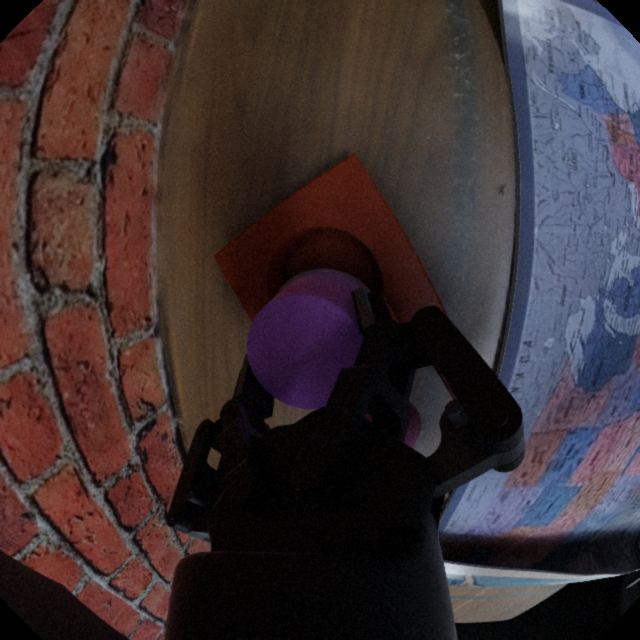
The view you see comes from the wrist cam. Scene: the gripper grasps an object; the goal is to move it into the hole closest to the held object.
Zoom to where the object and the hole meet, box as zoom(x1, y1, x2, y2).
zoom(170, 190, 500, 520)
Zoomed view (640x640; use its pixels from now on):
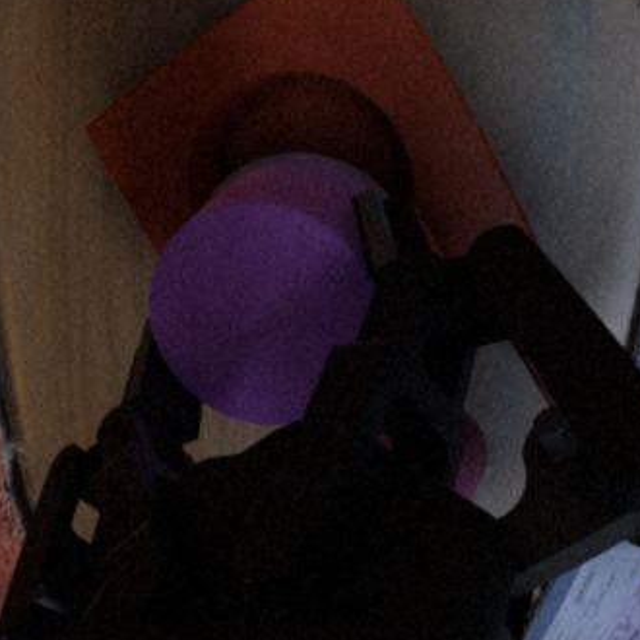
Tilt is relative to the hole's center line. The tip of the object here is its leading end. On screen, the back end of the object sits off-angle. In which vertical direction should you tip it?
Down
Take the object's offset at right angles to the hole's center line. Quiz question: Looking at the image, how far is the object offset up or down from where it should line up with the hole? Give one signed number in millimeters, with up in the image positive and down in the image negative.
-24.6 mm
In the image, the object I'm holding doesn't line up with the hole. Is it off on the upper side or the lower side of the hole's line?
lower
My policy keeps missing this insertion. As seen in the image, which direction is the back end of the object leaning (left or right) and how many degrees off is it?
Right, 4.2 degrees
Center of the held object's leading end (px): (300, 266)
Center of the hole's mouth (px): (294, 190)
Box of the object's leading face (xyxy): [194, 152, 414, 369]
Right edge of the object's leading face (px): (414, 275)
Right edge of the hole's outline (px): (414, 198)
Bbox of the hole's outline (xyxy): [188, 71, 414, 300]
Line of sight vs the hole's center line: 20.2 degrees
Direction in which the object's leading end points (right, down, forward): [0.21, -0.24, 0.95]
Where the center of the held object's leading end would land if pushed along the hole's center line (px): (304, 261)
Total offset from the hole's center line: 0.0248 m
